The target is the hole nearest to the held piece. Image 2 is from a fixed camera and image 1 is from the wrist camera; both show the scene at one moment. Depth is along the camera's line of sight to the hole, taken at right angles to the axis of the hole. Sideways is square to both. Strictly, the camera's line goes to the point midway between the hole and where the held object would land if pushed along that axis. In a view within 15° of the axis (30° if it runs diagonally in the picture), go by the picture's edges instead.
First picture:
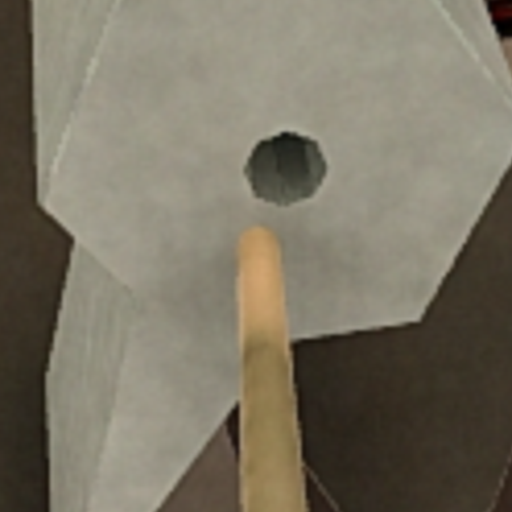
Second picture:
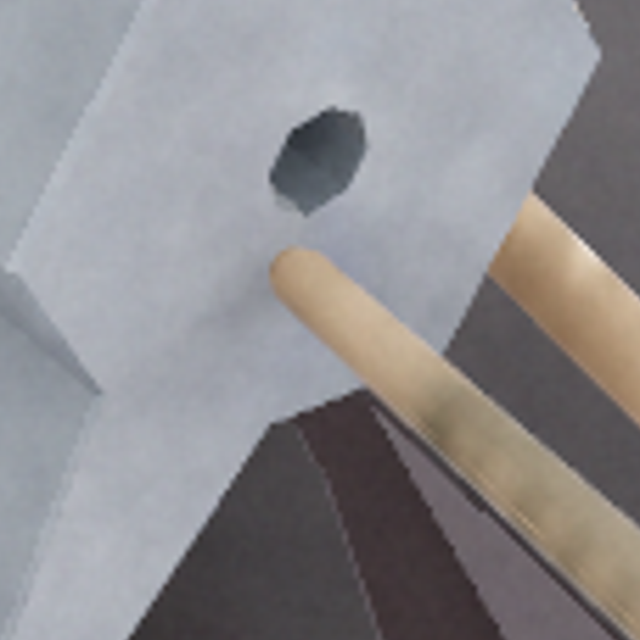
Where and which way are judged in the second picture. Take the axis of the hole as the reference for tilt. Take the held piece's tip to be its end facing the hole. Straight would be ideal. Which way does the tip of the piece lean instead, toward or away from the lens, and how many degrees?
Away from the lens, 3°
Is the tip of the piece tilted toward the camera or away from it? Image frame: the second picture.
away
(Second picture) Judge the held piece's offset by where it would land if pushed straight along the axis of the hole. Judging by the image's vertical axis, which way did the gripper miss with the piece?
Down
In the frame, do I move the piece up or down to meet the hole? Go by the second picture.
up
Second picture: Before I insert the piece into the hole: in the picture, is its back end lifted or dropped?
Dropped
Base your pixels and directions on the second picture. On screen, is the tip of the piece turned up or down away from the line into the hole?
up
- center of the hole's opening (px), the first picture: (285, 169)
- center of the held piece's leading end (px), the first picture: (257, 236)
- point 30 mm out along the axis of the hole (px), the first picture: (337, 430)
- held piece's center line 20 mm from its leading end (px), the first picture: (268, 405)
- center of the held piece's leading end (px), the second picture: (286, 264)
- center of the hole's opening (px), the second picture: (318, 161)
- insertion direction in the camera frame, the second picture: [-0.62, -0.49, 0.61]
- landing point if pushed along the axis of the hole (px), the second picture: (268, 250)
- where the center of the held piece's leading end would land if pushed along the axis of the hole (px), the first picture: (255, 225)
